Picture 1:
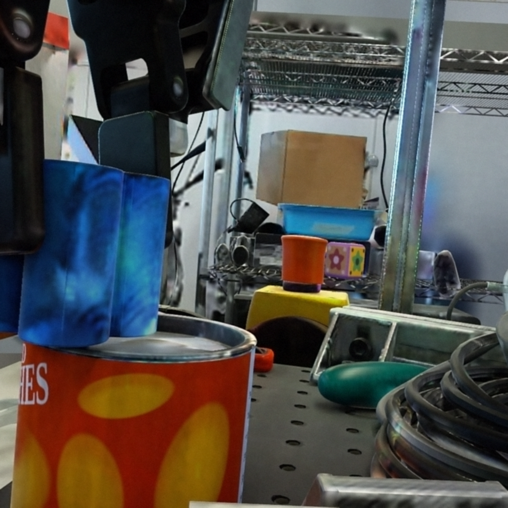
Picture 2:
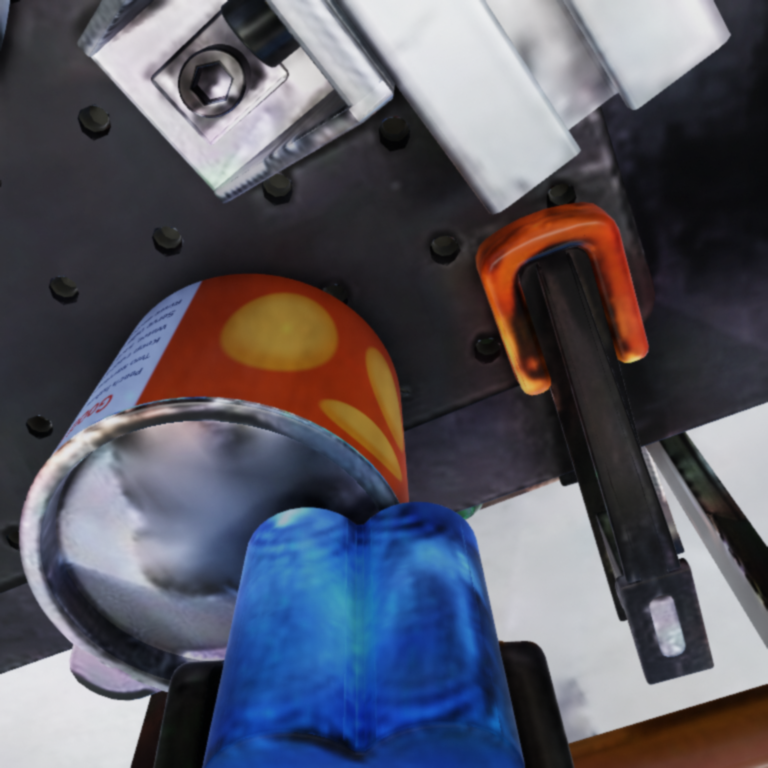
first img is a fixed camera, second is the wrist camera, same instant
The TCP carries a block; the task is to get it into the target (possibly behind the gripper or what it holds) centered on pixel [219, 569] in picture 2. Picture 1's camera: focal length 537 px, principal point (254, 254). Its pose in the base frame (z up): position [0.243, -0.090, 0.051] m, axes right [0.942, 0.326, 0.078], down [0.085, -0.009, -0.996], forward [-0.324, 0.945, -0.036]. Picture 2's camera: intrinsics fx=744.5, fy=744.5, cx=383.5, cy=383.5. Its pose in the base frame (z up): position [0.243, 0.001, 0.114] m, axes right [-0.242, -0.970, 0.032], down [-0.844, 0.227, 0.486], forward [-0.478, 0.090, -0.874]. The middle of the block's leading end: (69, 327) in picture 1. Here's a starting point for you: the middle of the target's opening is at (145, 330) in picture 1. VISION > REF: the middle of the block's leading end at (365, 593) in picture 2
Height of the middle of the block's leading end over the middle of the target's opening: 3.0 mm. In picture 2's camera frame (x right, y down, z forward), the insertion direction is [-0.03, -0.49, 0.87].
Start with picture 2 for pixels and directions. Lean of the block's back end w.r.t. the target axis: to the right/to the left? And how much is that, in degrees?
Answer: 0°
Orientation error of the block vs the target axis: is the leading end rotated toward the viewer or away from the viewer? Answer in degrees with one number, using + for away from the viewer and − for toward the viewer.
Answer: 1
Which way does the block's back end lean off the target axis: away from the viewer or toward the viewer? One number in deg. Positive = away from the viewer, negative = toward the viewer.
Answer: -1
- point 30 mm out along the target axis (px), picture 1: (152, 226)
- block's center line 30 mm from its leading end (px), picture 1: (79, 209)
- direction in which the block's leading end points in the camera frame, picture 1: [-0.10, 0.99, 0.05]
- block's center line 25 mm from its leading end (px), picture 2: (366, 724)
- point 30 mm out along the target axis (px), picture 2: (183, 730)
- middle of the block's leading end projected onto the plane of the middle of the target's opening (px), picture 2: (365, 580)
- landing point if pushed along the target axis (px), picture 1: (68, 338)
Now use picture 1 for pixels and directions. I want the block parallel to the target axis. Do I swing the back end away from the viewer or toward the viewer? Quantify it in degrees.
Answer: away, 1°
